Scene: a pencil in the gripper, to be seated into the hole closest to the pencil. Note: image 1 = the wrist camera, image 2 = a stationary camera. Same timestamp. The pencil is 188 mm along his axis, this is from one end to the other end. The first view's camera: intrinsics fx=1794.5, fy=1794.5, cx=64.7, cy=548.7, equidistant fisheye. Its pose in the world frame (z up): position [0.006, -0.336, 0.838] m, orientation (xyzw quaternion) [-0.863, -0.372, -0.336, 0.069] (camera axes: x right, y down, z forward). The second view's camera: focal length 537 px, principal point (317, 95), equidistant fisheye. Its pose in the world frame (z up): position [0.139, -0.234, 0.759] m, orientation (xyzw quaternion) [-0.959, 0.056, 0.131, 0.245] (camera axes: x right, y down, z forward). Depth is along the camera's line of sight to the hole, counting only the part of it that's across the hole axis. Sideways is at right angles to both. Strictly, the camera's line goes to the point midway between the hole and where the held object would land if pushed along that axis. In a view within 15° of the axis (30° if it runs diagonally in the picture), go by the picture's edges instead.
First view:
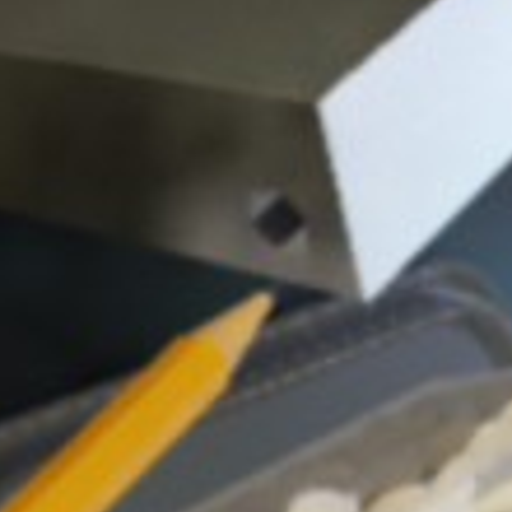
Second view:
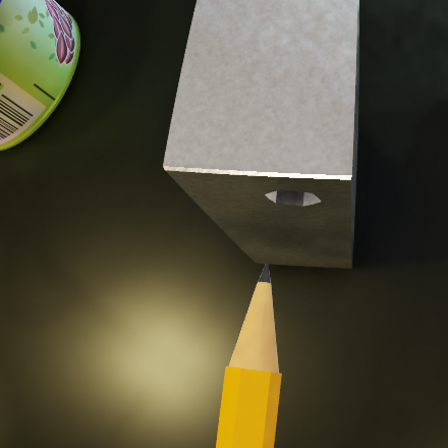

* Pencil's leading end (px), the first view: (279, 285)
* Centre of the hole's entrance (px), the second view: (293, 198)
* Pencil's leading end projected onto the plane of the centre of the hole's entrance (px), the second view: (274, 178)
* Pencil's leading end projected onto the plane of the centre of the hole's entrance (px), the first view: (342, 225)
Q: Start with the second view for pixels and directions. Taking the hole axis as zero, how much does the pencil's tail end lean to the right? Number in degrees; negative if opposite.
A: -2
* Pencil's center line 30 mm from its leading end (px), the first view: (131, 432)
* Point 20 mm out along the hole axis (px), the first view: (183, 308)
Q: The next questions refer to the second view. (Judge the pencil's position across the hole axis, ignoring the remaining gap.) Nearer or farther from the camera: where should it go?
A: farther
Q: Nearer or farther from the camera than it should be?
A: nearer
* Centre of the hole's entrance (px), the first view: (278, 221)
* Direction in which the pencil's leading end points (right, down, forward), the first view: [0.62, -0.63, 0.47]
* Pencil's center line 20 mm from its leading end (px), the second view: (250, 396)
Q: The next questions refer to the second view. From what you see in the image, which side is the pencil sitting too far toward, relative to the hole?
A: The left
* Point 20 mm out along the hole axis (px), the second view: (284, 312)
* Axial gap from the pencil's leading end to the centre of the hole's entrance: 0.0136 m
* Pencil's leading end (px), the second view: (266, 263)
